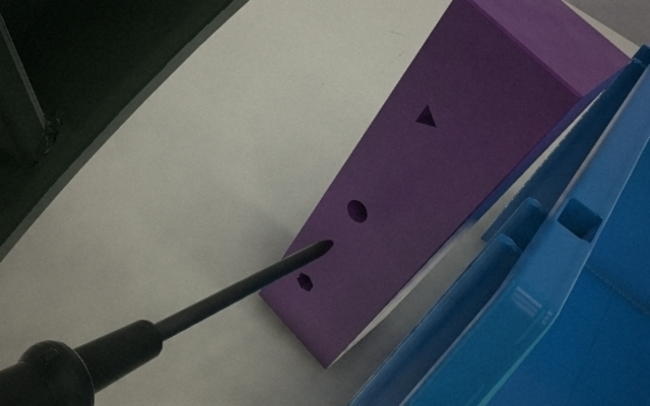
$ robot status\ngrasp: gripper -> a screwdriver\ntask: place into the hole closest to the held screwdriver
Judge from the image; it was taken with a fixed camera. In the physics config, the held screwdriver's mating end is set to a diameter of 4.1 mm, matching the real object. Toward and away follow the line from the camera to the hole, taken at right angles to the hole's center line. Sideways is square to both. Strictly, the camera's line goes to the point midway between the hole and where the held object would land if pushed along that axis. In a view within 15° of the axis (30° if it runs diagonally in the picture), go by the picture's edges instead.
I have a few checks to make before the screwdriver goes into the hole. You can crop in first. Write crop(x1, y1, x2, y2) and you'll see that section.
crop(260, 180, 380, 300)
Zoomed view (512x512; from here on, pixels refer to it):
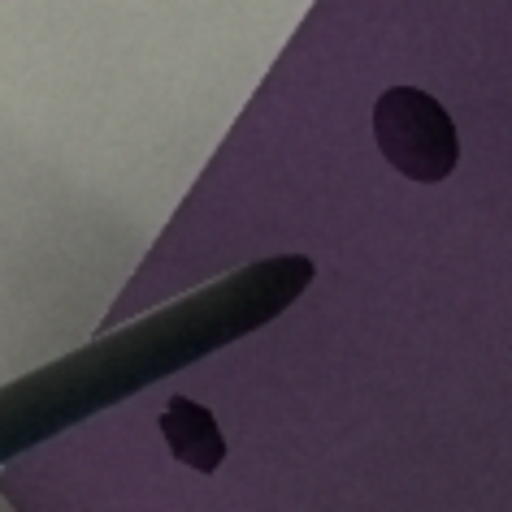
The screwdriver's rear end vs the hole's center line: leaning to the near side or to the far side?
Near side
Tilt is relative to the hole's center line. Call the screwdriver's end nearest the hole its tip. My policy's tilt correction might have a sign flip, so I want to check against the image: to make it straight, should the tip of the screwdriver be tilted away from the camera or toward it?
The tip should be tilted toward the camera.
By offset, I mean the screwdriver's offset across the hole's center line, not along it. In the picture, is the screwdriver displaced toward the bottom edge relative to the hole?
Yes
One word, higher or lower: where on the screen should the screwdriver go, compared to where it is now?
higher
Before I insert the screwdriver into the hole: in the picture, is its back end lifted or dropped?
Lifted
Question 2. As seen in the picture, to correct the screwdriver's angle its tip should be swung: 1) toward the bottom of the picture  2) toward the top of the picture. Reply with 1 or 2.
2
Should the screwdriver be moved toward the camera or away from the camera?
toward the camera
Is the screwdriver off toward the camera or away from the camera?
away from the camera
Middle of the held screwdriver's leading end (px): (306, 266)
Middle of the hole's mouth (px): (415, 134)
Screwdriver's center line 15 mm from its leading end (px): (167, 338)
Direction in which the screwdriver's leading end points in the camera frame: [0.57, -0.25, 0.78]
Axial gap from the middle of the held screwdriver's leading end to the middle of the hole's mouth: 9 mm
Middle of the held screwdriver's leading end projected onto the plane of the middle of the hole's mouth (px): (391, 210)
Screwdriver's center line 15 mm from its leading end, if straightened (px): (158, 365)
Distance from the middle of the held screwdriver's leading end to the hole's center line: 7 mm
